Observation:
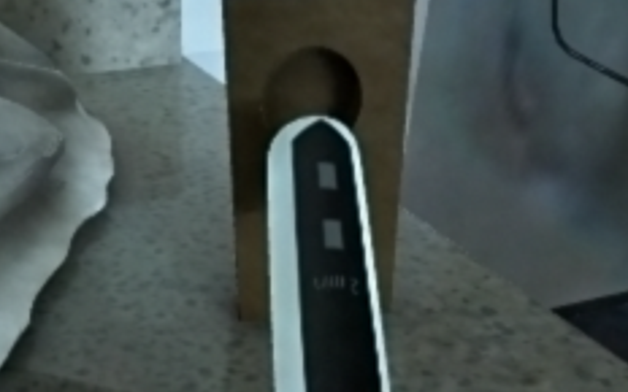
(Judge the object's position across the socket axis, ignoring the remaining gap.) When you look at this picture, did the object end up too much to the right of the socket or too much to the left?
left

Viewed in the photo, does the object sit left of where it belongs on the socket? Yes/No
Yes

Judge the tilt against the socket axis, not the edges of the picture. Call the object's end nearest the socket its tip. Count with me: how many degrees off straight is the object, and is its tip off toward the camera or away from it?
20 degrees, toward the camera.

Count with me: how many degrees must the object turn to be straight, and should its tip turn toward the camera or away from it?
20 degrees, away from the camera.

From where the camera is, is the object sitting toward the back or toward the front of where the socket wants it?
back

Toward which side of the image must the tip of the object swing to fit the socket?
Left

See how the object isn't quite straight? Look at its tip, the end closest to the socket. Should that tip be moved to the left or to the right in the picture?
Left

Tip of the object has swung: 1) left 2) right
2
